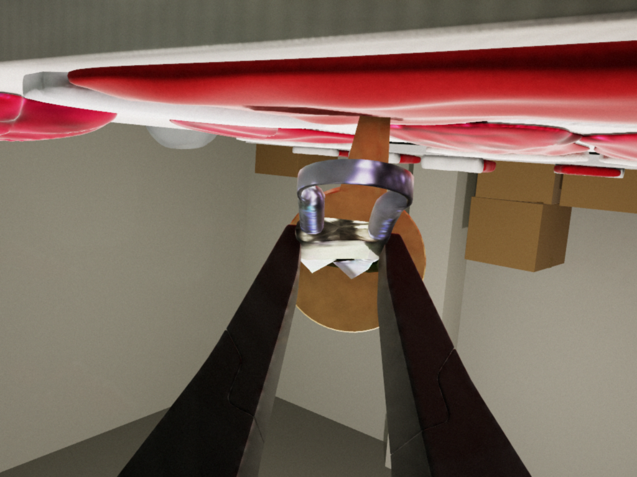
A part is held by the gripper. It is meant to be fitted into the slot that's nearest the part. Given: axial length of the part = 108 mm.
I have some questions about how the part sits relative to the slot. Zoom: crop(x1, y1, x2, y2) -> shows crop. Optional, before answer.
crop(220, 210, 410, 400)
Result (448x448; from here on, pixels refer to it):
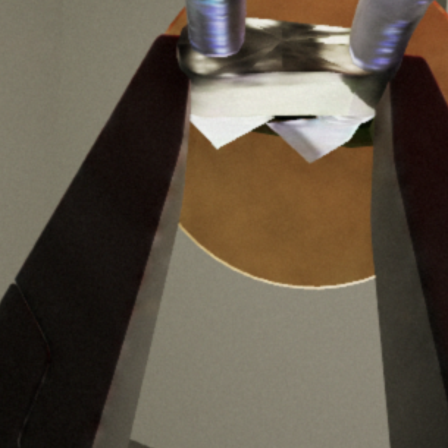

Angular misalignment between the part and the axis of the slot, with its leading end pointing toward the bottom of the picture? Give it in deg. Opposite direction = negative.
+22

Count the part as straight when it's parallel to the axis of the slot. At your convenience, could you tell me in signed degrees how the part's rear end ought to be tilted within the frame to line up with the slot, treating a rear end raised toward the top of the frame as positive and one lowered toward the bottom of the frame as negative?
-22°

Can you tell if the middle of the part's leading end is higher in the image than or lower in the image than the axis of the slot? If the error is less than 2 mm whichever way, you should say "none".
none

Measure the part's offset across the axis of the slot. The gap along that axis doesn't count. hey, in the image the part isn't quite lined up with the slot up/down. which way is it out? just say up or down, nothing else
down

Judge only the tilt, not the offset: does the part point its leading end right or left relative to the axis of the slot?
Left
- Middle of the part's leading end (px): [263, 156]
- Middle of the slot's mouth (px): [311, 123]
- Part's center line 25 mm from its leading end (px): [271, 125]
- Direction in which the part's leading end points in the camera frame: [-0.02, 0.23, 0.97]

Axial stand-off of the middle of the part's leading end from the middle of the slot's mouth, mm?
Can't tell exactly from nearly end-on: probably 3 to 26 mm. A side view would settle it.
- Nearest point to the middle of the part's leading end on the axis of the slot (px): [312, 148]
